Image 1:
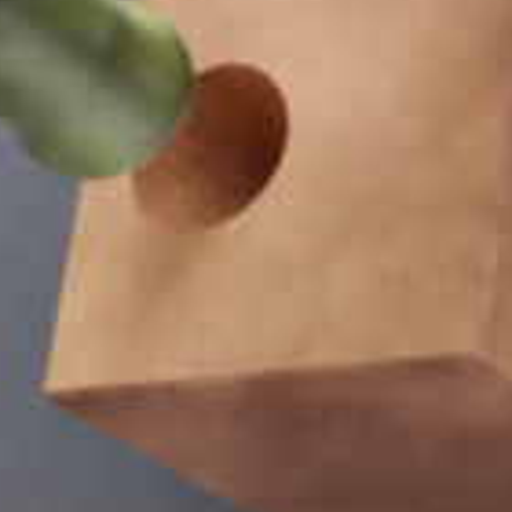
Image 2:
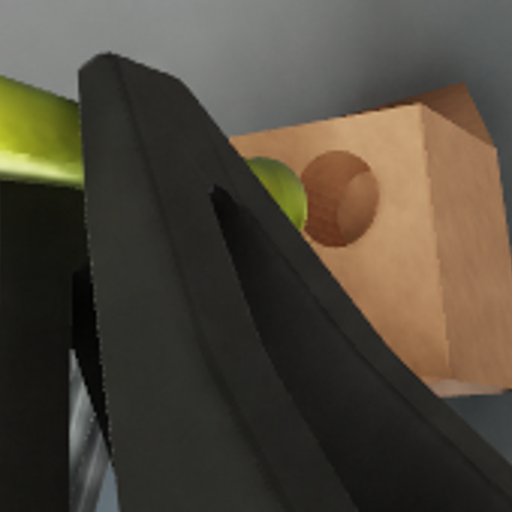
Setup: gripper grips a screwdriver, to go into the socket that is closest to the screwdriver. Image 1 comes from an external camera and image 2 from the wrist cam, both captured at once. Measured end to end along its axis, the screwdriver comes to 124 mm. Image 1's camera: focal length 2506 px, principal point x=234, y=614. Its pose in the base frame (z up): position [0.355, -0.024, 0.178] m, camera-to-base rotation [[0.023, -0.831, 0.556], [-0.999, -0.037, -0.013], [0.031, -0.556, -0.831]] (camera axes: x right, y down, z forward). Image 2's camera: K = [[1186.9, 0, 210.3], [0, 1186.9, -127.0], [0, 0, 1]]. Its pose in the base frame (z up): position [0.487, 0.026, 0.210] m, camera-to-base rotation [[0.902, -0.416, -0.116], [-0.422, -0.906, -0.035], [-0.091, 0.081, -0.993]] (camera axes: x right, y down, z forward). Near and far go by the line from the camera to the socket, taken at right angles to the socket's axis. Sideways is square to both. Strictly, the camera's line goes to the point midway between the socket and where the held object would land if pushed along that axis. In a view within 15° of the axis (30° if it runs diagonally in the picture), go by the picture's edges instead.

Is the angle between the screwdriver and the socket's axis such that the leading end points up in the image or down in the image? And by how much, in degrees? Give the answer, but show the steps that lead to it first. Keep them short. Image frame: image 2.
Leading end at x=272, y=210
30 mm back along its center line: x=128, y=171
If it were straight, that would be at x=130, y=161
The difference has a component of 10.4 px down in the image
At about 10.48 px/mm, that's 10.4 / 10.48 = 1.0 mm
Its rear end leans asin(1.0 / 30) = 2° that way, so its leading end points up in the image
=> 2° up
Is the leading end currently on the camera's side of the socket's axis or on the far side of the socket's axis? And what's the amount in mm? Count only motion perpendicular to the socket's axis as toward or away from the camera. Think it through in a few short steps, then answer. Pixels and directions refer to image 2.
Image 2: leading end at x=272, y=210, socket at x=335, y=198
Image 1: leading end at x=126, y=108, socket at x=208, y=150
Let g be the gap along the axis, d the offset away from image 2's camera, and s the offset downward in image 2
s ≈ 3.9 mm
In image 2 it looks 6.5 mm out along the axis: 0.45 g + 0.89 d - 0.03 s = 6.5
In image 1 it looks 5.2 mm out along the axis: 0.71 g - 0.13 d - 0.69 s = 5.2
Solving: g = 11.4 mm, d = 1.7 mm
=> 1.7 mm to the far side
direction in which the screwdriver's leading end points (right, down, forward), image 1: [0.54, 0.28, 0.80]
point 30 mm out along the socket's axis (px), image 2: x=215, y=150
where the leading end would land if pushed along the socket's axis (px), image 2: x=314, y=225
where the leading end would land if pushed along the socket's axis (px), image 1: x=239, y=190
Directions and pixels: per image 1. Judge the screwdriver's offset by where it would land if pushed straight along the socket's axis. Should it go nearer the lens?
No
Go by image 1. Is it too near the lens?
Yes
